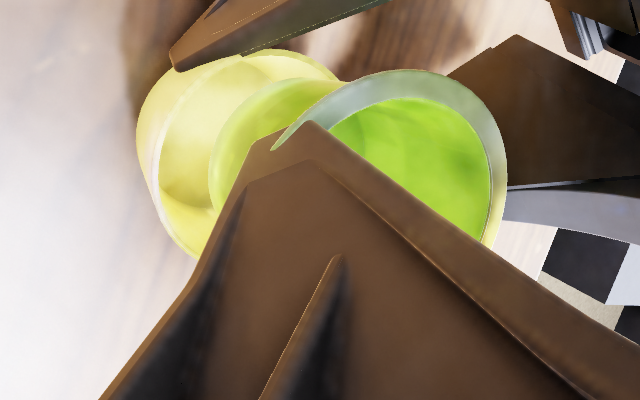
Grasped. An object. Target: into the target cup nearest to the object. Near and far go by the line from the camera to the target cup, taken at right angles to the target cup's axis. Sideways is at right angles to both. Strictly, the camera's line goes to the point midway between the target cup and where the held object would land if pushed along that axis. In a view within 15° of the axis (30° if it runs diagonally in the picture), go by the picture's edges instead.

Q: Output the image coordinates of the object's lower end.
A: [292, 165]
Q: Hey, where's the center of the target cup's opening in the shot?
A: [265, 166]
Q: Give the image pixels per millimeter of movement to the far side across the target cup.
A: 3.8
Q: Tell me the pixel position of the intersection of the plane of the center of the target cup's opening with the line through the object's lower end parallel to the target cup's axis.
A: [277, 156]
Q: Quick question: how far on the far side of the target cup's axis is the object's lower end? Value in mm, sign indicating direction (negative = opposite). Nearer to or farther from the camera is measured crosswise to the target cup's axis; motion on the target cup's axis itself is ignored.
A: 1.2
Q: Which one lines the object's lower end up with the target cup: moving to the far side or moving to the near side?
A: Near side
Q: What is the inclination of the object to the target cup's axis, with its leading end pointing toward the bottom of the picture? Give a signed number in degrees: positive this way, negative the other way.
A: -2
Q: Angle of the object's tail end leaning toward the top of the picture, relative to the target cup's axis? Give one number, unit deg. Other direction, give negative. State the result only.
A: -2
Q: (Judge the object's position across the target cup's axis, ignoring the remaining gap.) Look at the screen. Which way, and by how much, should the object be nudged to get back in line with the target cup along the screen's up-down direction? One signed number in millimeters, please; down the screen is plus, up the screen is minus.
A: +3.3 mm
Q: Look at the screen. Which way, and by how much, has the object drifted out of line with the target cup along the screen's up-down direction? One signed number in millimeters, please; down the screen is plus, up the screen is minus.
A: -3.3 mm
